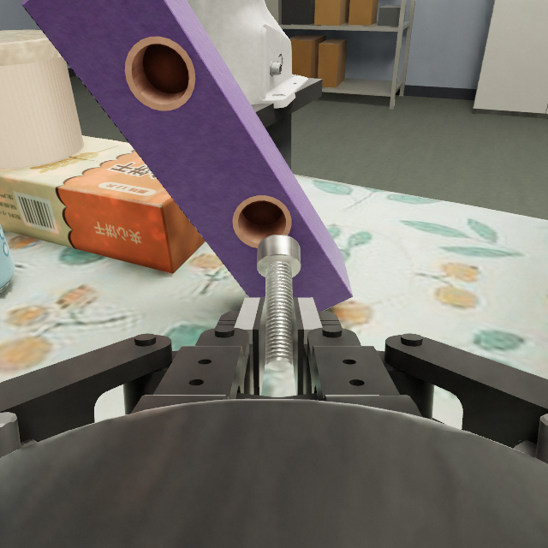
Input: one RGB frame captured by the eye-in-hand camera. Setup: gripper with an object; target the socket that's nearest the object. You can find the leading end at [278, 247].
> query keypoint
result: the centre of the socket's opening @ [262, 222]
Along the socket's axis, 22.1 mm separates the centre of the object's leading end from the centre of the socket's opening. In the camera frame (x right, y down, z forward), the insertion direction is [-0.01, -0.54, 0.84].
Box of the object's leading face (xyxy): [257, 233, 299, 260]
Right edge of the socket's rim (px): [286, 222]
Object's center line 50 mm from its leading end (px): [279, 364]
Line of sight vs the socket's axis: 26.3°
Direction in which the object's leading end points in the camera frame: [0.00, -0.80, 0.60]
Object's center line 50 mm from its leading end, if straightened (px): [280, 327]
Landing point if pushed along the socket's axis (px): [278, 222]
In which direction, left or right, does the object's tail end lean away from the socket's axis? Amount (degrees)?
Left, 0.3°
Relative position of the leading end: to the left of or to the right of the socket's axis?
Right
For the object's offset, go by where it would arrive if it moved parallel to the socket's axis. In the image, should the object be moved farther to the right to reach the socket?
No
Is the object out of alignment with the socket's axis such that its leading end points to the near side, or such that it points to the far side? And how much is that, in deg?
Near side, 21.1°
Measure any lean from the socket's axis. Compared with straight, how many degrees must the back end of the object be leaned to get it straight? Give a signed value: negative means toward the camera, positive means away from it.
-21.1°
